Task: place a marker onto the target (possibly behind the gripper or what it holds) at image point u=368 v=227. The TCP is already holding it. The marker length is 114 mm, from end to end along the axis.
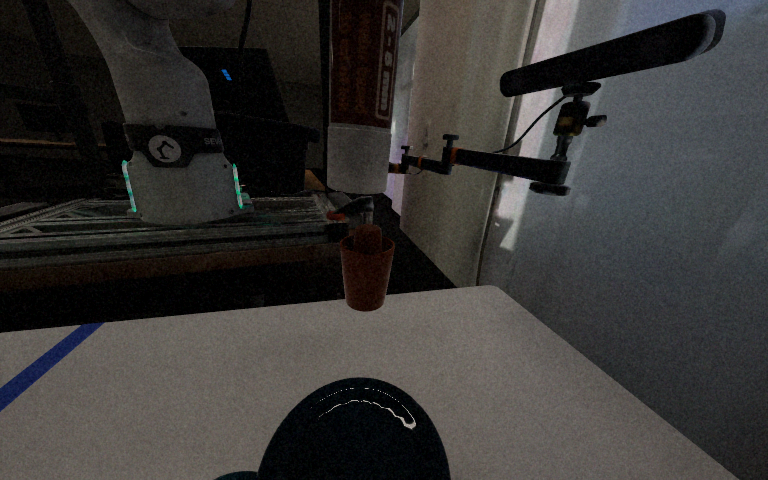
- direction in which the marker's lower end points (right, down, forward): [-0.10, 0.92, 0.37]
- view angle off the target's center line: 71°
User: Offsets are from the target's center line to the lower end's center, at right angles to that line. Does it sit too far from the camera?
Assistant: No.
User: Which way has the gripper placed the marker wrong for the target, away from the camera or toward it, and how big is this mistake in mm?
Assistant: Toward the camera, 2 mm.
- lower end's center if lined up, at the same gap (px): (370, 187)
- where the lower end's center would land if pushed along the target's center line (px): (356, 228)
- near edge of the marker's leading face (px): (356, 194)
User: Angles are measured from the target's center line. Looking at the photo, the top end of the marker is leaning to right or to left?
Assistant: right
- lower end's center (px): (357, 188)
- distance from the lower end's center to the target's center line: 0.004 m
